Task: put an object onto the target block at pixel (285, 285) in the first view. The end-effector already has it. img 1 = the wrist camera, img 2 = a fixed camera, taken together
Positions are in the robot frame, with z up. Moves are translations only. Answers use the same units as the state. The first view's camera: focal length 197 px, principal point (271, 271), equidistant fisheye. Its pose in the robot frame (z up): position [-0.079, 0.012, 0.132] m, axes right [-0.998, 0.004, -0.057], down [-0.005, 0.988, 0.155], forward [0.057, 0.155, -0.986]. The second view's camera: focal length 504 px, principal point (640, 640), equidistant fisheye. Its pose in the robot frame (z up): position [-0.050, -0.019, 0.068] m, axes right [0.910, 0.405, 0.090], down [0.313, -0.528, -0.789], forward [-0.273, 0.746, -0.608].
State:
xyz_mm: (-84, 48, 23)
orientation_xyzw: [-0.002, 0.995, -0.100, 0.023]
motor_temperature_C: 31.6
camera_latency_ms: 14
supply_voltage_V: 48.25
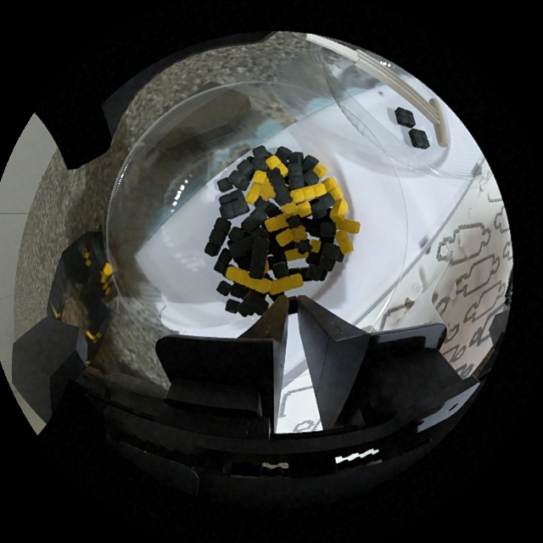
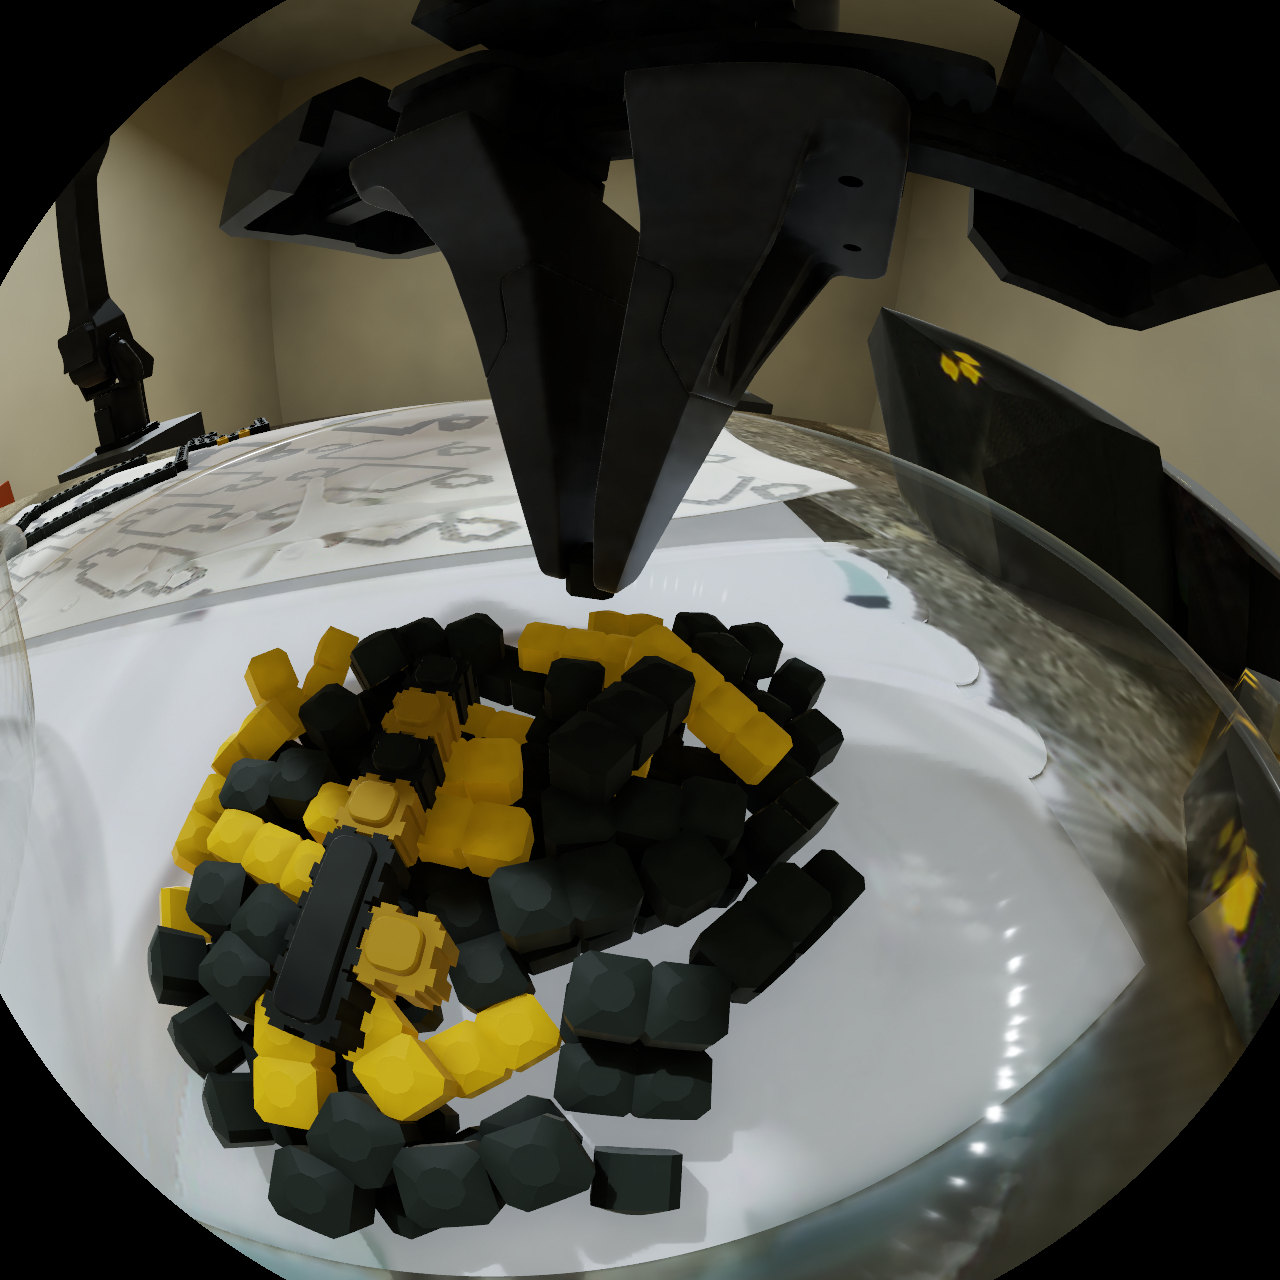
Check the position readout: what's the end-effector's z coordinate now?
23 mm
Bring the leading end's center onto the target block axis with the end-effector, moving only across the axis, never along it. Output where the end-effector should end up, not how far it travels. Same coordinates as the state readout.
(-80, 38, 23)
